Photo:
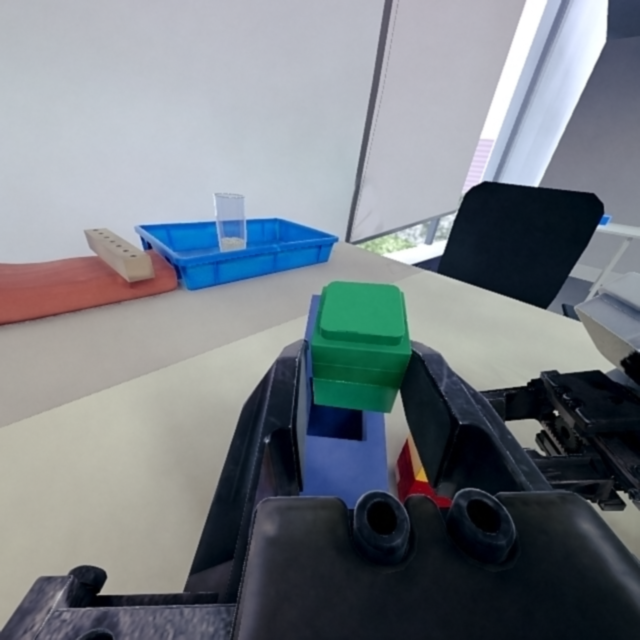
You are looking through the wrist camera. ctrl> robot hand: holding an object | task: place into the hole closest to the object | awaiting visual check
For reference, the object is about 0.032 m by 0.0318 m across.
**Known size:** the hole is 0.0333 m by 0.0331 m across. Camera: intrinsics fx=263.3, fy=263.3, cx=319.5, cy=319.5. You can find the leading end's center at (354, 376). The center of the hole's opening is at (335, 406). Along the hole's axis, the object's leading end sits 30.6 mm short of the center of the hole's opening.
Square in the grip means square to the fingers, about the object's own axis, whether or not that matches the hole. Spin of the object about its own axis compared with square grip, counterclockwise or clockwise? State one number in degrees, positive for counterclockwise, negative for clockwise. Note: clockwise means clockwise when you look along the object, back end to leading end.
-9
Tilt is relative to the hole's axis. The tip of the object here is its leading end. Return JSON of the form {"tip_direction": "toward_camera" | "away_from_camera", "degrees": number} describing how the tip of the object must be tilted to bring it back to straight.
{"tip_direction": "away_from_camera", "degrees": 4}
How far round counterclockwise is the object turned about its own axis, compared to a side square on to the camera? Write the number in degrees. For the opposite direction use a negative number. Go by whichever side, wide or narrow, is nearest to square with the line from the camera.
2
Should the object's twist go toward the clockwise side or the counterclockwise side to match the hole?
counterclockwise
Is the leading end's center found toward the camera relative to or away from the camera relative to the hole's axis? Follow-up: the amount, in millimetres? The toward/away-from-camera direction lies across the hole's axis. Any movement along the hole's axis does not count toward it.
1.5 mm away
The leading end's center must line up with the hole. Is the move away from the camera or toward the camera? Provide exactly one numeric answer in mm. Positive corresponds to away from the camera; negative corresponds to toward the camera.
-1.5
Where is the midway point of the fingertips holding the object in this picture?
(354, 340)
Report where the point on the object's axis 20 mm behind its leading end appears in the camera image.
(357, 348)
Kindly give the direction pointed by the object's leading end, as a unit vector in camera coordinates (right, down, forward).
[0.02, 0.72, 0.69]
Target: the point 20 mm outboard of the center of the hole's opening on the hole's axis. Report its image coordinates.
(336, 388)
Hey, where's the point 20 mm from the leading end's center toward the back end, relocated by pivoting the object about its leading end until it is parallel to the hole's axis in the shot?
(357, 351)
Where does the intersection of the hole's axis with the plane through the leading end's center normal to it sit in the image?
(336, 377)
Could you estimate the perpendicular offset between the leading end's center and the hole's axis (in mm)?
8.1
